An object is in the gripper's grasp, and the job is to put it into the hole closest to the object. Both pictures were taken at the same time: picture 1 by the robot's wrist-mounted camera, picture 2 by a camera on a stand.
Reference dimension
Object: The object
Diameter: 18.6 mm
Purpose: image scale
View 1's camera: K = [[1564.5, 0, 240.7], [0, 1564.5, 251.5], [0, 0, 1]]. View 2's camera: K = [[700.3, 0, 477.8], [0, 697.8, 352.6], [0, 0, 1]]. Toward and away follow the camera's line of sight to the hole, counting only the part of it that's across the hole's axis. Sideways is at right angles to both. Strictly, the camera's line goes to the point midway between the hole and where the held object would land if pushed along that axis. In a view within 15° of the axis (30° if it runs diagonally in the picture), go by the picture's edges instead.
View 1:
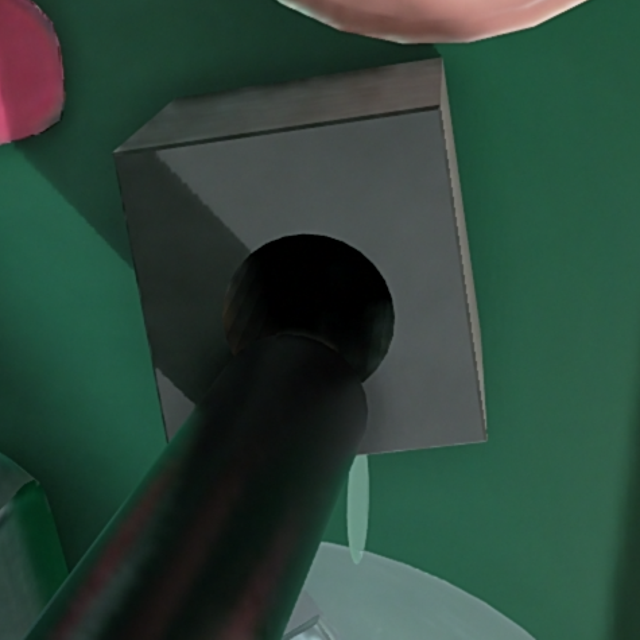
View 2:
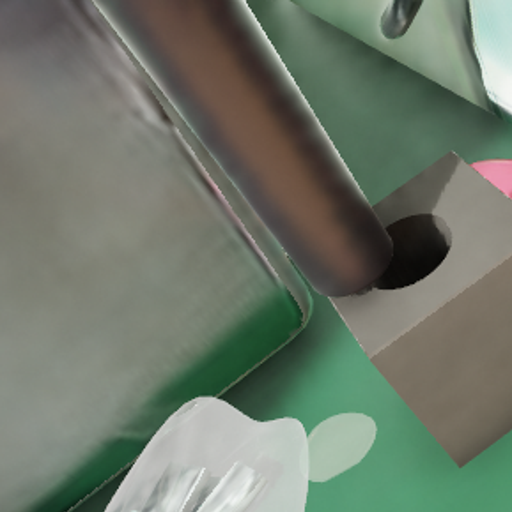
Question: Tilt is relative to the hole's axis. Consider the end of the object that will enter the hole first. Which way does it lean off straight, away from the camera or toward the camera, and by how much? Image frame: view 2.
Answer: Toward the camera, 5°

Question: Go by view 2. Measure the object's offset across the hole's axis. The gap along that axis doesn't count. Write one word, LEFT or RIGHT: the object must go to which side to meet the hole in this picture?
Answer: RIGHT

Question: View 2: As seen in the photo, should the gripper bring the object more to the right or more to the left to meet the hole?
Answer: It should bring it more to the right.

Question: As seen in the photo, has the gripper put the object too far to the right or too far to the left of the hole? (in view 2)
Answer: It has put it too far to the left.
